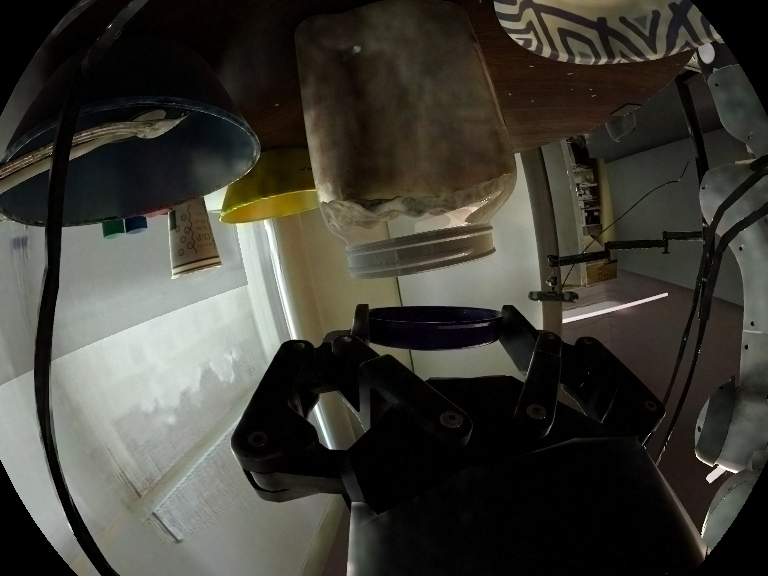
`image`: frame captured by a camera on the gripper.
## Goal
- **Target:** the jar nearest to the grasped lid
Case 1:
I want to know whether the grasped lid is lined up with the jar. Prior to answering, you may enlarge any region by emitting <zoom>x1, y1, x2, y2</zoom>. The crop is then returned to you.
<zoom>300, 130, 580, 410</zoom>
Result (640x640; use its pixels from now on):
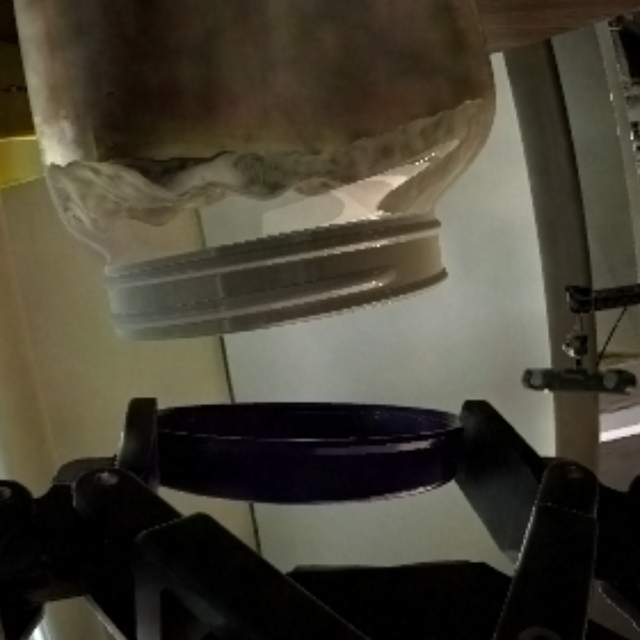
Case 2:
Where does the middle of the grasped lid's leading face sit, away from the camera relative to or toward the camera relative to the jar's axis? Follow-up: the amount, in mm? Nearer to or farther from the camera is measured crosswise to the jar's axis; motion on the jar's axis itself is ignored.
Can't tell exactly from this view: probably between 6.0 mm toward and 15.0 mm away. I'd look again from closer, or from another side.
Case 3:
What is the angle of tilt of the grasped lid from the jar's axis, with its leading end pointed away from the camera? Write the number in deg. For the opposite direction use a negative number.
10.4
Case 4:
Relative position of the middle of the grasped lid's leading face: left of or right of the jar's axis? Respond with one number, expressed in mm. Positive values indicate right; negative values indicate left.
0.3
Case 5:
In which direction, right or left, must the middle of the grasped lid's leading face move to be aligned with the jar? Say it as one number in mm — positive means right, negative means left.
-0.3
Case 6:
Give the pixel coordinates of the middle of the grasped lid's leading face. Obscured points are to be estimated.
[298, 416]
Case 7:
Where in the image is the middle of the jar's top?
[279, 304]
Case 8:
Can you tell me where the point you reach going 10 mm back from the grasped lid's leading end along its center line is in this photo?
[297, 451]
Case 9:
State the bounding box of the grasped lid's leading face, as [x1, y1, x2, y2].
[127, 402, 468, 440]
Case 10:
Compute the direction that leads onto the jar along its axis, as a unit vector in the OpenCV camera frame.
[-0.18, -0.97, -0.18]
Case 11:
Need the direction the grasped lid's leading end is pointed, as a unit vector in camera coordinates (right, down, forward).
[0.00, -1.00, -0.02]
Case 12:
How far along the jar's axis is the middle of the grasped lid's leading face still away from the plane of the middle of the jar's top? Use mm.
32.1 mm
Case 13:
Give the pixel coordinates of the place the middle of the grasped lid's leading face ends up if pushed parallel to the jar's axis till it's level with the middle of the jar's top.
[280, 302]
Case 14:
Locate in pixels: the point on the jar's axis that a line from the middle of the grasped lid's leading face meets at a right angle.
[297, 420]
